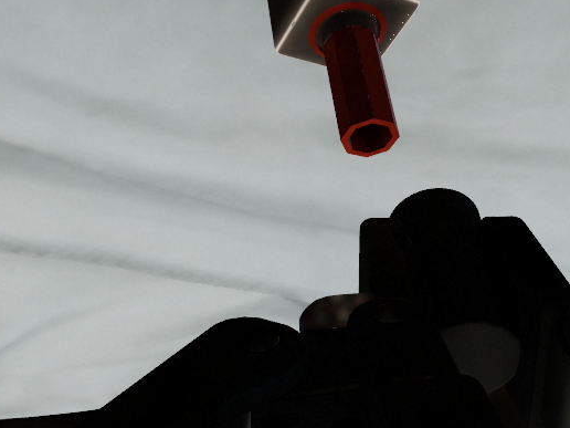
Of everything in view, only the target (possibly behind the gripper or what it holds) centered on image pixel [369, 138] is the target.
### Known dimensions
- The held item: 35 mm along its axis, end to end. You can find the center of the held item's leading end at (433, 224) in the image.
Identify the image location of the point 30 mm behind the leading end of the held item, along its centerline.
(462, 339)
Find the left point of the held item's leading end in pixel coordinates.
(387, 234)
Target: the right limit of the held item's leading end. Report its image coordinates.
(479, 214)
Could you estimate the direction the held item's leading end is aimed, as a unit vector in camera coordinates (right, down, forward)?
[0.01, -0.62, 0.79]
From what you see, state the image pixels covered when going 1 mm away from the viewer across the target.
2.9
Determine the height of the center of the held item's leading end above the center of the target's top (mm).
33 mm
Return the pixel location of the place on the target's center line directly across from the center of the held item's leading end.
(397, 265)
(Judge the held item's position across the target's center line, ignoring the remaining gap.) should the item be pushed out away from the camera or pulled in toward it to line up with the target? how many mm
pushed out away from the camera, 12 mm
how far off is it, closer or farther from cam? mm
closer, 12 mm
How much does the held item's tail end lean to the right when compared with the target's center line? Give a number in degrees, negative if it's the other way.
-0.1
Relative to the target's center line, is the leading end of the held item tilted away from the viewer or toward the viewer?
away
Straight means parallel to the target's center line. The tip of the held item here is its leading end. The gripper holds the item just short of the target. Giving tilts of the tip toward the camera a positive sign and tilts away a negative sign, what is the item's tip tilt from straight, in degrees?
-18.3°
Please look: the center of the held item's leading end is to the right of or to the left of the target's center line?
right
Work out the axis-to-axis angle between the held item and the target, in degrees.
18.3°
